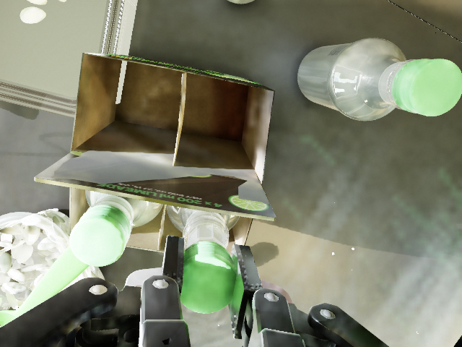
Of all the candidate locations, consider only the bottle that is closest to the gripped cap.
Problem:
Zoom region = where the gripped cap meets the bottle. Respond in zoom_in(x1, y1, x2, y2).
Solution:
zoom_in(150, 220, 250, 320)
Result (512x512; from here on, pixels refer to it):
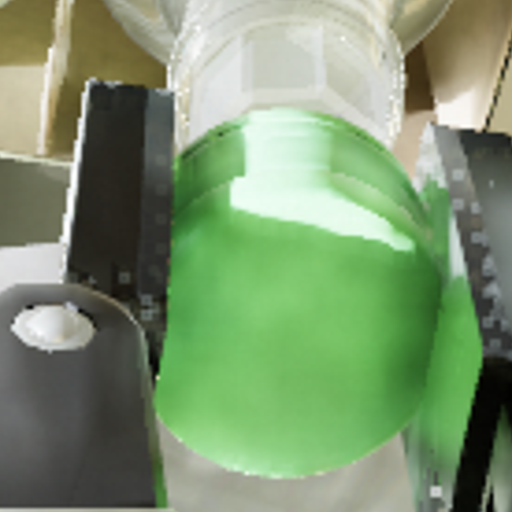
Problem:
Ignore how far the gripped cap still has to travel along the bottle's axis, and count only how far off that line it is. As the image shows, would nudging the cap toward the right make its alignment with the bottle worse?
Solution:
No
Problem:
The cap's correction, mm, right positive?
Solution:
1 mm
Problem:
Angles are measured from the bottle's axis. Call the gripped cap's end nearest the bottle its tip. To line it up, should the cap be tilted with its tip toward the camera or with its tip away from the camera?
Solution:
Tilt it 5° with its tip toward the camera.
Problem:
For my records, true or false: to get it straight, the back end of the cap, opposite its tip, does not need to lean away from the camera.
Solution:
False
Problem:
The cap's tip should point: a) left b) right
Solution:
b
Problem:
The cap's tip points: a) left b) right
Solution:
a
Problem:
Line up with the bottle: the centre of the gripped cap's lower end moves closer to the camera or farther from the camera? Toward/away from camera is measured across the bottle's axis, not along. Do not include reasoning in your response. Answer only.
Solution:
farther
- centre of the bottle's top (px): (290, 177)
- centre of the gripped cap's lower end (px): (282, 240)
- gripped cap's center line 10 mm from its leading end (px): (288, 295)
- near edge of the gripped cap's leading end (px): (278, 106)
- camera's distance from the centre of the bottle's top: 18.5 cm
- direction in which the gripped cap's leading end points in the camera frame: [-0.11, -0.21, 0.97]
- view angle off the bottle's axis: 29°
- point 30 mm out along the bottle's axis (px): (296, 363)
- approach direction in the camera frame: [-0.08, -0.29, 0.95]
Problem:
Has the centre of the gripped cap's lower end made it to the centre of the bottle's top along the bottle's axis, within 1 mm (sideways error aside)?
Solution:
no
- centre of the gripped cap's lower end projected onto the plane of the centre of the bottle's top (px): (280, 157)
